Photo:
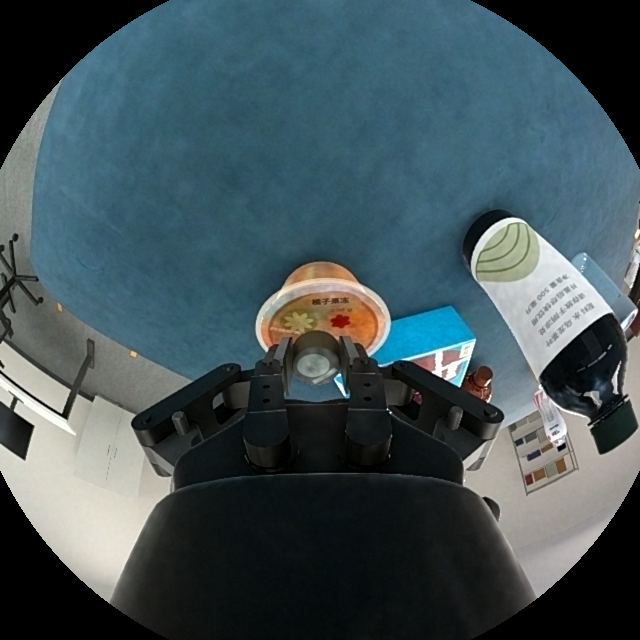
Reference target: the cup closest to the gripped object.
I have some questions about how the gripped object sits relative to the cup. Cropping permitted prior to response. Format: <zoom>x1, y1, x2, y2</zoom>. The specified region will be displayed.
<zoom>230, 240, 480, 490</zoom>
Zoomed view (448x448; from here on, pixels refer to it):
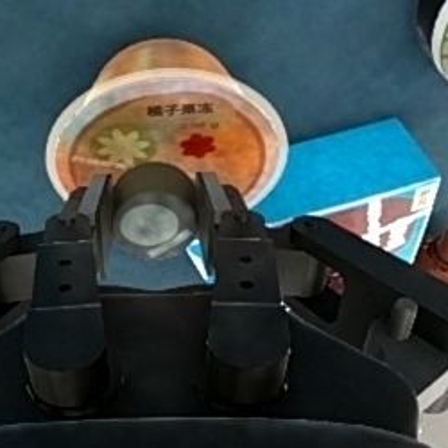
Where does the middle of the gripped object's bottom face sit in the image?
[154, 197]
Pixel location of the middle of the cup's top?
[165, 173]
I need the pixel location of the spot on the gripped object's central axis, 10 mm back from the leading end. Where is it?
[154, 214]
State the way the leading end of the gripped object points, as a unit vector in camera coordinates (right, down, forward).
[-0.03, -0.48, 0.88]
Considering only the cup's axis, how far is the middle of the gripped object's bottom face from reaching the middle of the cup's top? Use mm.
12 mm
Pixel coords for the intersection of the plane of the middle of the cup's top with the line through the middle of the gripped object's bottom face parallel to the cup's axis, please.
[153, 173]
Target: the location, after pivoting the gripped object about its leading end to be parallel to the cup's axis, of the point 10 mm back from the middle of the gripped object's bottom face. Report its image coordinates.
[155, 220]
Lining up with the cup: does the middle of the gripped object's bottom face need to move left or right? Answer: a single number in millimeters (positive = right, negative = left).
5
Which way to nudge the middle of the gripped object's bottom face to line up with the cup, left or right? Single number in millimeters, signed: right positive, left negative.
5
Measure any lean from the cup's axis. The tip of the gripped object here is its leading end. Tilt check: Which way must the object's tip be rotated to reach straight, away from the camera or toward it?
The tip must be rotated 18° toward the camera.
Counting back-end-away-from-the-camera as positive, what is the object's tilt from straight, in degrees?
-18 degrees
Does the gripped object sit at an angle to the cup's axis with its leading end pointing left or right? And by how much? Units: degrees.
0°
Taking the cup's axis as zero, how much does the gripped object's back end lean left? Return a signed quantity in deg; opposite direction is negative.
0
